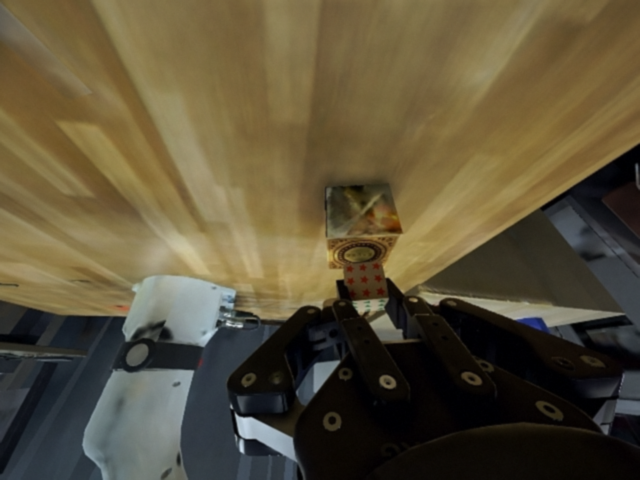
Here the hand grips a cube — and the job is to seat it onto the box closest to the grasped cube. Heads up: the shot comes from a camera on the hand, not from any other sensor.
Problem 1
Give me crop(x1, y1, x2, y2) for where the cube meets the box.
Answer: crop(290, 210, 430, 350)
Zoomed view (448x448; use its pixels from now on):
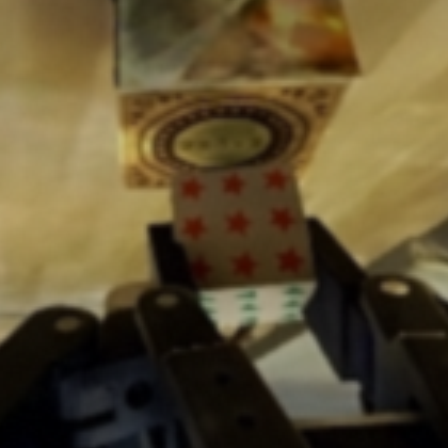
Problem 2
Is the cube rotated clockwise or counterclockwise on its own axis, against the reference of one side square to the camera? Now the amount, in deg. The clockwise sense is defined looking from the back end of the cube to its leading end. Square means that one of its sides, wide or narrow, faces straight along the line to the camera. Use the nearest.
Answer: 3° clockwise
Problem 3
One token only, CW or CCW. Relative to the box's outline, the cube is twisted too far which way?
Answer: CCW
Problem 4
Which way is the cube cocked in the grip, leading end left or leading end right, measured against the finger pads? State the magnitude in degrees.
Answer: 1° right
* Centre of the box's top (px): (221, 142)
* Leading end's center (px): (231, 192)
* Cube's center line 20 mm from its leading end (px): (242, 266)
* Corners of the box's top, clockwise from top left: (113, 87), (356, 76), (304, 185), (121, 192)
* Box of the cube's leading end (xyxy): [168, 158, 293, 221]
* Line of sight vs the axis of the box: 62°
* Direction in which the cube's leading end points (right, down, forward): [-0.02, -0.82, 0.57]
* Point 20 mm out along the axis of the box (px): (230, 210)
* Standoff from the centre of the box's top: 15.2 mm
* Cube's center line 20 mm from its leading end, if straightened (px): (241, 267)
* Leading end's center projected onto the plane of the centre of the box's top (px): (224, 142)
